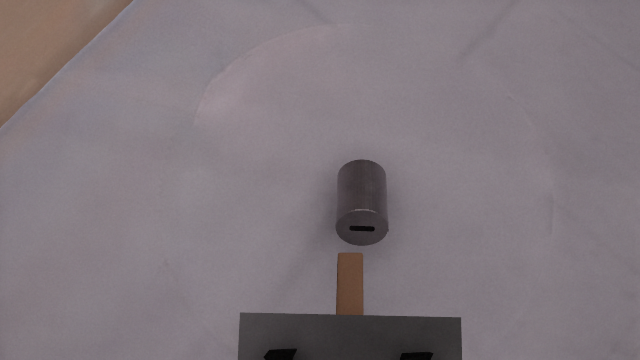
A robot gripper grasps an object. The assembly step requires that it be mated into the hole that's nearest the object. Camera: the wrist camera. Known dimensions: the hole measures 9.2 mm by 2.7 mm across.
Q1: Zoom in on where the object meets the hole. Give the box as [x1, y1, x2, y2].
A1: [250, 180, 430, 360]
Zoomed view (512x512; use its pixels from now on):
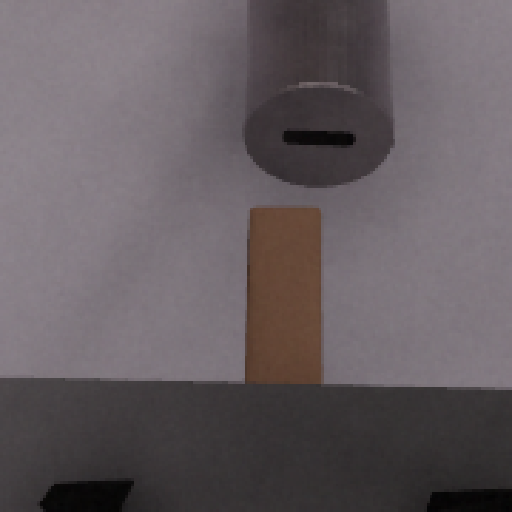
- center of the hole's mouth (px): (318, 138)
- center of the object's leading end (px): (285, 208)
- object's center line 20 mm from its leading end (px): (283, 350)
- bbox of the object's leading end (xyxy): [249, 203, 321, 214]
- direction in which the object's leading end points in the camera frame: [0.04, -0.69, 0.72]
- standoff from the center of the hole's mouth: 16.4 mm
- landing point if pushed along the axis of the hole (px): (286, 107)
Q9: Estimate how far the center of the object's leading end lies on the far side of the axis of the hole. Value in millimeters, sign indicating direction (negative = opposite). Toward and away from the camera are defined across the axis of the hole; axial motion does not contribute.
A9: -5.6
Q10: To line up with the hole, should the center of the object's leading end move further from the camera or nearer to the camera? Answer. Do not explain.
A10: further
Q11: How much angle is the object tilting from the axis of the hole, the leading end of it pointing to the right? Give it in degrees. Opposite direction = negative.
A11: 0.0
